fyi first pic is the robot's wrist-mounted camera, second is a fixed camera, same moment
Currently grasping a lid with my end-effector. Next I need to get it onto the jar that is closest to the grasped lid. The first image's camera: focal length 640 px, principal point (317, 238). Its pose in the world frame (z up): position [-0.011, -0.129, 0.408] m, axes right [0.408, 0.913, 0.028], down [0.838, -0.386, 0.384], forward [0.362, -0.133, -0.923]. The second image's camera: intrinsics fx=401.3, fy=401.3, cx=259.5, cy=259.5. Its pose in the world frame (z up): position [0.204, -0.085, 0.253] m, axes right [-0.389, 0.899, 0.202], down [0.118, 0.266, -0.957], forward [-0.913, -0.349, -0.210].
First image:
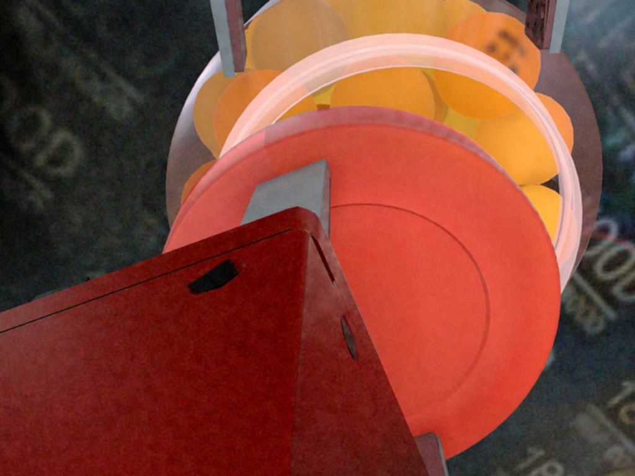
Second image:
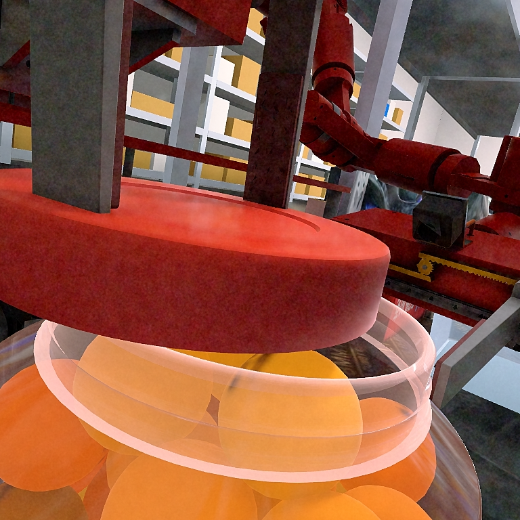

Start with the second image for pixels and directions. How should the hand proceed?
Move the lid 22.3 mm right and 1.3 mm towards the camera. Then push it straight on.
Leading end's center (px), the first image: (352, 294)
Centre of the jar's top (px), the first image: (398, 243)
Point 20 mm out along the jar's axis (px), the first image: (408, 269)
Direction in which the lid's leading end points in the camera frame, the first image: [-0.03, -0.40, 0.92]
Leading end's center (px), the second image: (191, 264)
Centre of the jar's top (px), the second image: (252, 289)
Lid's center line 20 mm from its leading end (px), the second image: (200, 207)
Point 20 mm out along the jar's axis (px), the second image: (264, 233)
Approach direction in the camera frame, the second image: [-0.20, 0.96, 0.21]
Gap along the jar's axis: 4.4 mm
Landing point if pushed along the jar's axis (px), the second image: (189, 276)
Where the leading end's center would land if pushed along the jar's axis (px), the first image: (351, 288)
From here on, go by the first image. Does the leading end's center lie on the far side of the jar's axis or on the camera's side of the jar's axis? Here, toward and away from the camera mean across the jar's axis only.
Far side
